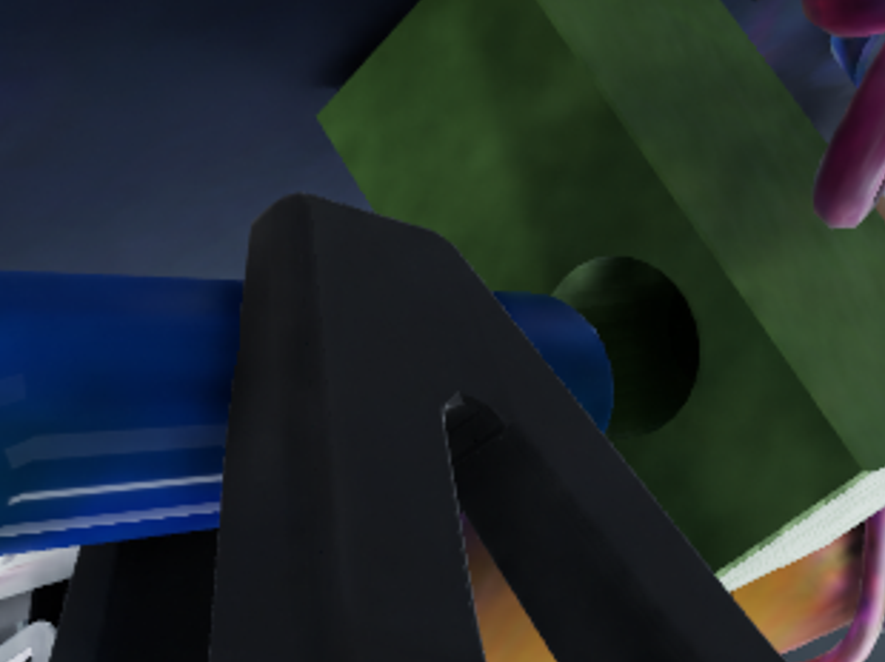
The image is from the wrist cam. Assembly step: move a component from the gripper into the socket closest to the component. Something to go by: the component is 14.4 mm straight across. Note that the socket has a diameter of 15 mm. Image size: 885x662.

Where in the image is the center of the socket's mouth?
(617, 347)
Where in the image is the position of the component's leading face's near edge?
(621, 374)
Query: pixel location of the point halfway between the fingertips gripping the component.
(285, 288)
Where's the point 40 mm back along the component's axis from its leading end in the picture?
(126, 407)
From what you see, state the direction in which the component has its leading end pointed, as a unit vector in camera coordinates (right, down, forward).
[0.62, 0.02, 0.79]
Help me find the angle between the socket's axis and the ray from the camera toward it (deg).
31°
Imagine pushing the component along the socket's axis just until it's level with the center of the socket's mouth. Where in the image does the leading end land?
(627, 371)
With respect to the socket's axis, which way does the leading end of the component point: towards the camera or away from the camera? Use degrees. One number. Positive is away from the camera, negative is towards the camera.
0
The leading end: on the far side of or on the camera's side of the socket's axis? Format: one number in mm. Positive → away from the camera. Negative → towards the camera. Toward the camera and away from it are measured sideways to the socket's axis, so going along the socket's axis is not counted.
-0.5
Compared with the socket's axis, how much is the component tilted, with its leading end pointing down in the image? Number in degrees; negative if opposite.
5
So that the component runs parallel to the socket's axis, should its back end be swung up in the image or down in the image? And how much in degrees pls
down, 5°
